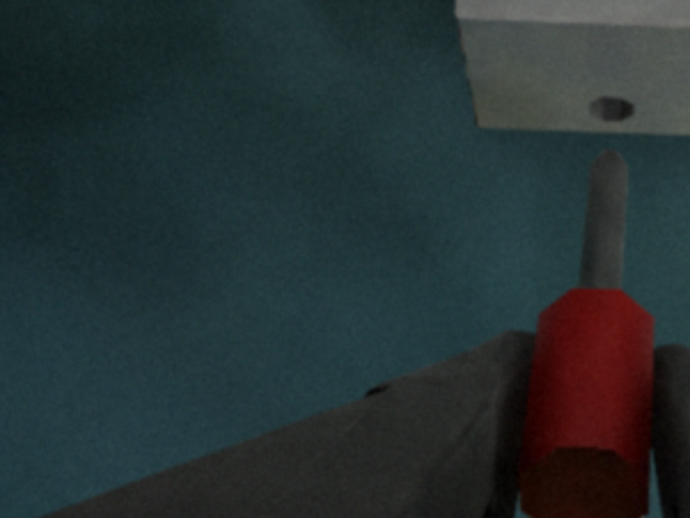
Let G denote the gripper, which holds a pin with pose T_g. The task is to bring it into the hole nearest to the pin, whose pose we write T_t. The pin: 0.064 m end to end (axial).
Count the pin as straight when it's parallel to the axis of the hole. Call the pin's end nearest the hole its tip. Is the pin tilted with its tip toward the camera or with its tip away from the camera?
It's tilted 29° with its tip away from the camera.
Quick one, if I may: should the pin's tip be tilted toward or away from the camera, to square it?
Toward
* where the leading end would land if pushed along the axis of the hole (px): (613, 83)
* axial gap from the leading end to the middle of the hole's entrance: 11.4 mm
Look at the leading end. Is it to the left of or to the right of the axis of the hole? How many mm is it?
0.2 mm right
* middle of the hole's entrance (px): (611, 109)
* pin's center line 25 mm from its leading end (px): (601, 265)
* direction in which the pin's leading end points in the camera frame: [-0.01, -0.61, 0.79]
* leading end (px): (610, 155)
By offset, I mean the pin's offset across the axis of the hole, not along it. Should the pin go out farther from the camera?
Yes
